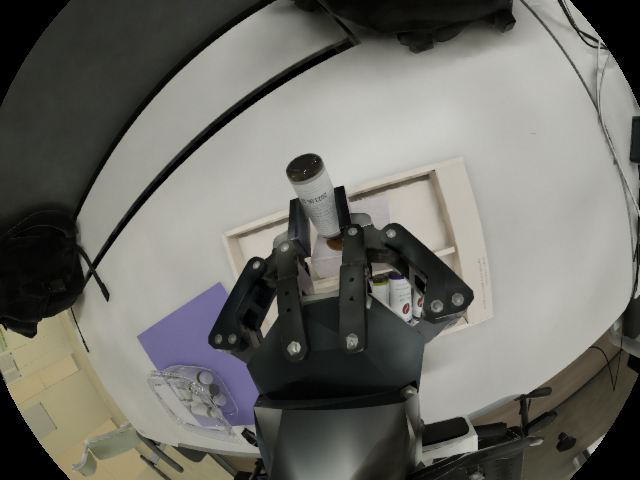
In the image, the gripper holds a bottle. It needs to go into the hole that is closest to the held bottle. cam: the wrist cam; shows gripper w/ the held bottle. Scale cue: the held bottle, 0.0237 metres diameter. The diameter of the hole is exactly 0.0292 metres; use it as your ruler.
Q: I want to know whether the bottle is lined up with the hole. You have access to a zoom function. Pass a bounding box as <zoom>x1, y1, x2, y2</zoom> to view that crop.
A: <zoom>260, 130, 410, 280</zoom>
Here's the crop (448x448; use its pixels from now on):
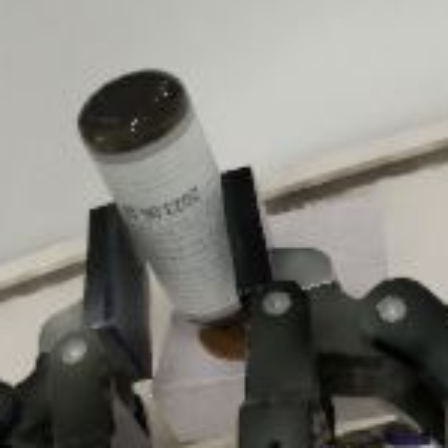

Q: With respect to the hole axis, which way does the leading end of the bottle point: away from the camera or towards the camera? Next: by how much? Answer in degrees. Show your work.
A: If it were straight, the bottle would be seen about 54° from end-on
It's seen about 41° from end-on
Its tail end leans 54 - 41 = 13° towards the camera, so its leading end points away from the camera
Answer: 13° away

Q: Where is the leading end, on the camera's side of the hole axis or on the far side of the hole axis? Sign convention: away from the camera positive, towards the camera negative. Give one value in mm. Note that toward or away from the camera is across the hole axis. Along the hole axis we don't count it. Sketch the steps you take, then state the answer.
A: Leading end at [222, 305], hole at [255, 317]
Gap along the axis ≈ 5.8 mm
Pushed straight in, it lands at [229, 321]
Its miss has a component of 6.0 px away from the camera
Scale that way ≈ 2.27 px/mm
Offset = 6.0 / 2.27 = 2.6 mm
Answer: 2.6

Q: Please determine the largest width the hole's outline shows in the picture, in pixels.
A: 109

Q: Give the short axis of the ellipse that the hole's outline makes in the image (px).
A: 67

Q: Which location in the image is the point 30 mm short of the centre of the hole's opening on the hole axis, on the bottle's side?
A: [217, 226]

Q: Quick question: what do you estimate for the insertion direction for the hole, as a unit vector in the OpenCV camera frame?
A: [0.36, 0.72, 0.59]

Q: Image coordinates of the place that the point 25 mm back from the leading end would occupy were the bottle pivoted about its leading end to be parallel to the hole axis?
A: [188, 230]
